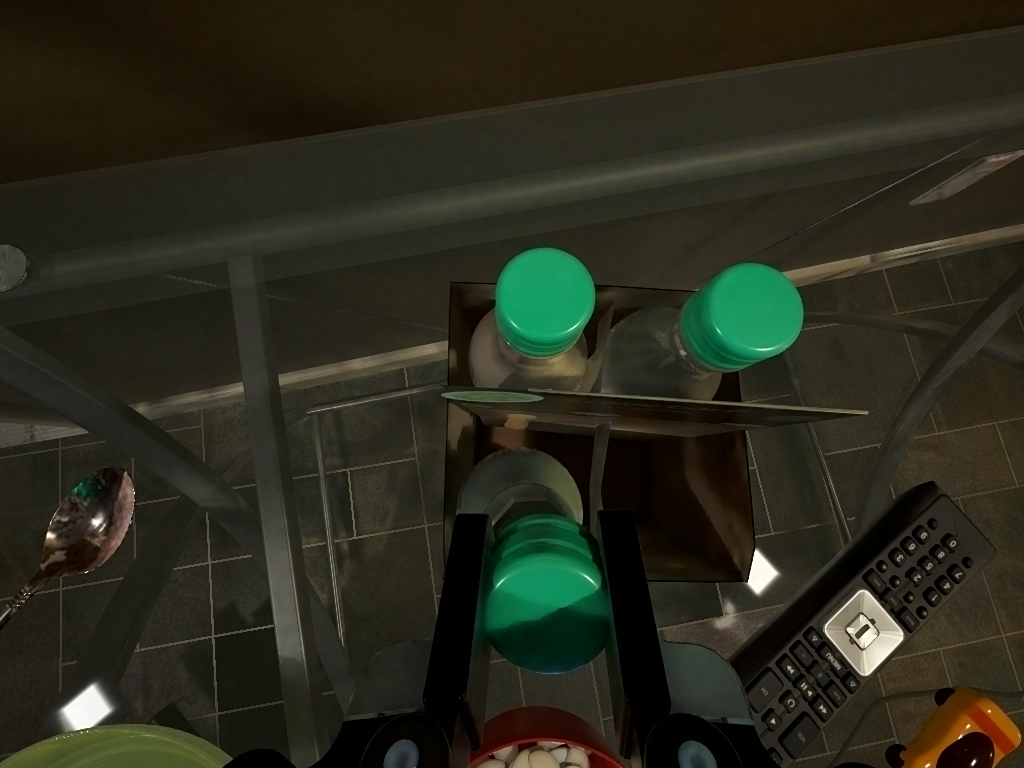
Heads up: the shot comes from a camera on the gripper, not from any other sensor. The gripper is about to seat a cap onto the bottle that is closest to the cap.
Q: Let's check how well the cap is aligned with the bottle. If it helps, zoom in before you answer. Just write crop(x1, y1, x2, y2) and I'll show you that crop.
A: crop(420, 460, 650, 690)
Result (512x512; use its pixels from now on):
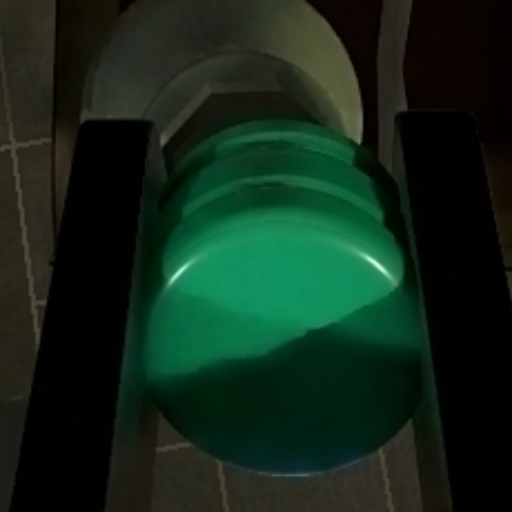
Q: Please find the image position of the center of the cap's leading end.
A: [281, 235]
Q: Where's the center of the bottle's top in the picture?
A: [251, 186]
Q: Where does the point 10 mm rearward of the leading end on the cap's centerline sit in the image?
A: [282, 303]
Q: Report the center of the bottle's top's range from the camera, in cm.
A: 11.1 cm
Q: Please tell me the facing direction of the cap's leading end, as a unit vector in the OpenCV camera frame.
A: [0.07, -0.20, 0.98]
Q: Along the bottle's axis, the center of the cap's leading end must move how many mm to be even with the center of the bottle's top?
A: Unclear from nearly end-on: about 1 to 13 mm. A look from the side would settle it.
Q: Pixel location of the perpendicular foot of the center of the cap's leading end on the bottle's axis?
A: [255, 196]
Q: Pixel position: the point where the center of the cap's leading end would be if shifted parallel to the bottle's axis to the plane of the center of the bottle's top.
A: [275, 224]
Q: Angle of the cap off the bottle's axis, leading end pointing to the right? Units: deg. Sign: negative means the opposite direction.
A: +5
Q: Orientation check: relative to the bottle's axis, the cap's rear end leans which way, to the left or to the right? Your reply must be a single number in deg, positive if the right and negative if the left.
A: -5
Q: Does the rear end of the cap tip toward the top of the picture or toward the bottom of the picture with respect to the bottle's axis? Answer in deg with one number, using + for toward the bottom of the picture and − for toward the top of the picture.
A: +21
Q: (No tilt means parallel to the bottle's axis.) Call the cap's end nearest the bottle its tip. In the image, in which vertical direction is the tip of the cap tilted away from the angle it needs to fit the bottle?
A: Up
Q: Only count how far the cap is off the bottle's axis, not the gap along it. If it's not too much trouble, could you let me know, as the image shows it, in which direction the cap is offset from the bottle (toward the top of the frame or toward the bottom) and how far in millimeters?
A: Toward the bottom of the frame, 3.8 mm
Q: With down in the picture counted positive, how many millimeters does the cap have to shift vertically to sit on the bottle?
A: -3.8 mm
